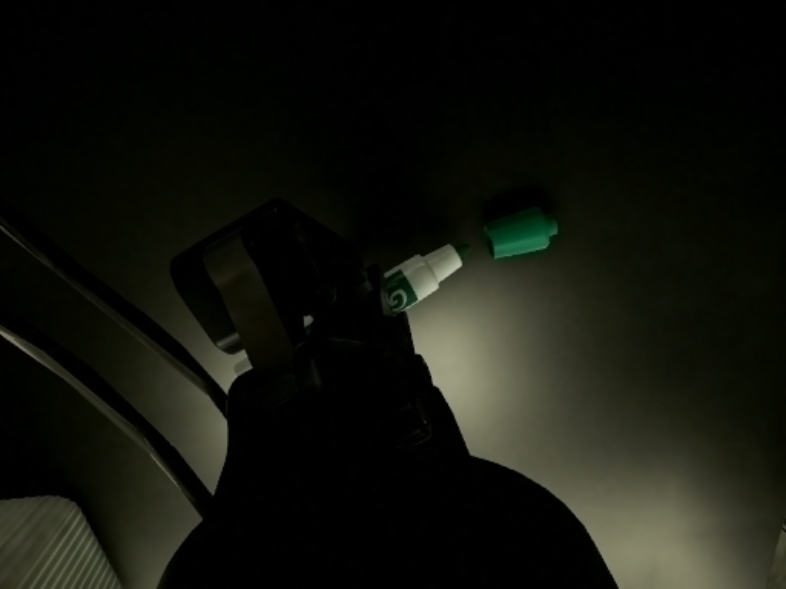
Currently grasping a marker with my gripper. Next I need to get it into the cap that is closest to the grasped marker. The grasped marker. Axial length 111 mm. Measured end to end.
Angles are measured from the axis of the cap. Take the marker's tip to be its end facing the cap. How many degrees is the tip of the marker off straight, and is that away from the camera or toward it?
10°, away from the camera
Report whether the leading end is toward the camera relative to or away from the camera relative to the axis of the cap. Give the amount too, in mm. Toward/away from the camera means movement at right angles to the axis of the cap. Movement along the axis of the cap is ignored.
Unclear from this view: somewhere between 6.0 mm toward and 13.0 mm away. A closer look or another angle would help.
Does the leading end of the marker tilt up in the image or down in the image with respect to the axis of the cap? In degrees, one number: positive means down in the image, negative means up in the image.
-16
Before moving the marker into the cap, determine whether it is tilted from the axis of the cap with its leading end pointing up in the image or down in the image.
Up
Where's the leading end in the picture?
(468, 246)
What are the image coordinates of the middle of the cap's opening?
(489, 241)
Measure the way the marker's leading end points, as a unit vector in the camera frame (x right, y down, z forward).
[0.85, -0.52, 0.07]
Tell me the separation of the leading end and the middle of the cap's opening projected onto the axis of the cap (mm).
9.2
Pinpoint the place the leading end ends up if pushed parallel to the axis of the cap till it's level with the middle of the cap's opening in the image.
(489, 241)
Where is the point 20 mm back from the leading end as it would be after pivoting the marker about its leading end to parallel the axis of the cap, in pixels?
(424, 258)
